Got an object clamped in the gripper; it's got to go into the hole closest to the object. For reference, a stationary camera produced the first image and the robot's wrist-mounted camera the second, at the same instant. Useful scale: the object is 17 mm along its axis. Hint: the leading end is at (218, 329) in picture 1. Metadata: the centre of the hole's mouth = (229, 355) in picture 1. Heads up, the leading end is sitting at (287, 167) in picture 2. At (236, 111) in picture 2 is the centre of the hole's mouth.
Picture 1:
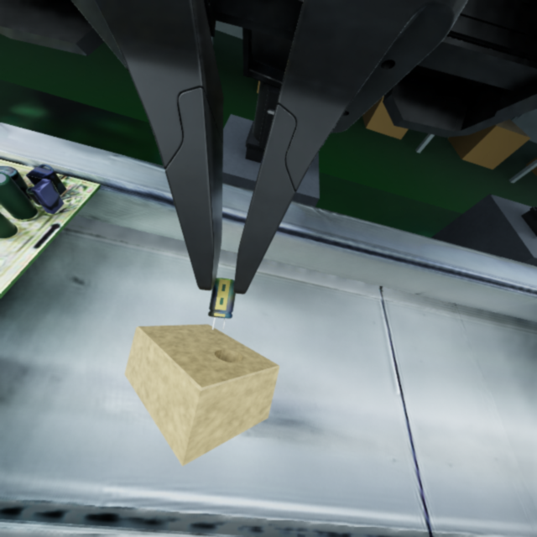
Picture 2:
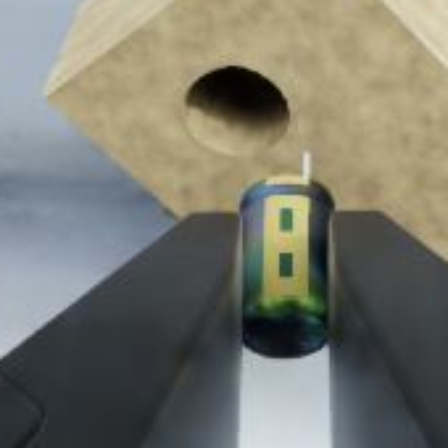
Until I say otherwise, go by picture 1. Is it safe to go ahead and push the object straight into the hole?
Not yet. Swing the object's rear end 5 degrees right and 12 degrees to the near side, pivoting on its leading end. Shift the object 5.7 mm right. Then slide it straight in.
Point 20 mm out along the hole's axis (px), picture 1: (242, 298)
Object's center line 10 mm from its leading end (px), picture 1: (222, 300)
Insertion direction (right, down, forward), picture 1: [-0.23, 0.97, -0.03]
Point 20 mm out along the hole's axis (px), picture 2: (202, 254)
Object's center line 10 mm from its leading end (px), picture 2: (286, 258)
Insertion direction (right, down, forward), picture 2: [0.02, -0.50, 0.87]
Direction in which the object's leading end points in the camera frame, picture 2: [-0.06, -0.66, 0.75]
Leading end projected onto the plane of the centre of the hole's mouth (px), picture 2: (296, 115)
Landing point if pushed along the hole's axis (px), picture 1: (212, 352)
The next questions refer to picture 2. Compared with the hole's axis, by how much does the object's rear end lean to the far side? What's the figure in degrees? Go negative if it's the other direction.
10
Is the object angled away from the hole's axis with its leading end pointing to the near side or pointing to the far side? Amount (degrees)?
10 degrees to the near side
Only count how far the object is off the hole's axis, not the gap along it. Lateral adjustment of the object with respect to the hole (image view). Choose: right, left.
Left
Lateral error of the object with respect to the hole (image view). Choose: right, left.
Right
